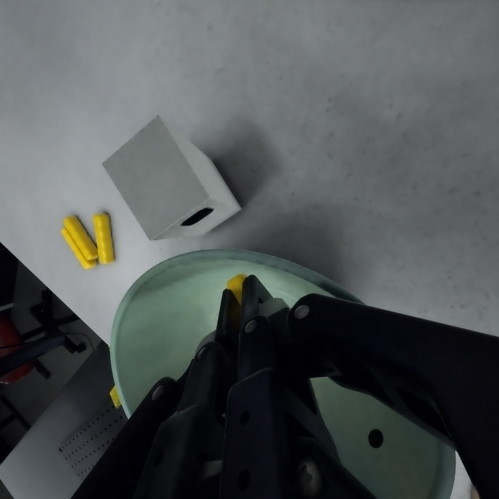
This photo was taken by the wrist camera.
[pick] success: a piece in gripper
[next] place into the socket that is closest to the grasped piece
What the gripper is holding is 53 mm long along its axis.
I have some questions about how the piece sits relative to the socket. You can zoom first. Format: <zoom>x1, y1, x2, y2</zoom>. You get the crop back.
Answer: <zoom>140, 170, 270, 300</zoom>
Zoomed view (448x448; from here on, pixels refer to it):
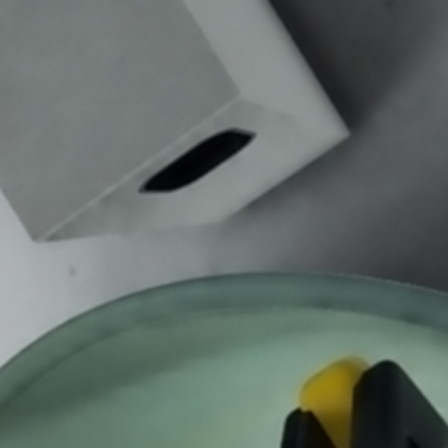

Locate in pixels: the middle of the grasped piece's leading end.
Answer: (324, 368)

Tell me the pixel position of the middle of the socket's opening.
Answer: (199, 162)

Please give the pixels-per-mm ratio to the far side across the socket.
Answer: 1.5

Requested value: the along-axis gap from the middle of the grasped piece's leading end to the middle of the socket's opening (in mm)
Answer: 39.1 mm

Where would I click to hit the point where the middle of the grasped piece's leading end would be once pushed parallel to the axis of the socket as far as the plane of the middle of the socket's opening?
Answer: (195, 160)

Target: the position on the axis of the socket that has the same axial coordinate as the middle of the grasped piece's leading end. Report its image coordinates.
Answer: (326, 366)

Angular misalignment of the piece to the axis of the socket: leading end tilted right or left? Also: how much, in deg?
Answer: left, 1 degree

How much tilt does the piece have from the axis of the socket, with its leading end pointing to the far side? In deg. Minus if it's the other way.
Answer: 7

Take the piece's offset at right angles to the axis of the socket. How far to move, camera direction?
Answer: 2.3 mm away from the camera.

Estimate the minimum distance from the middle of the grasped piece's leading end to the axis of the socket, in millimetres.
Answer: 2.3 mm
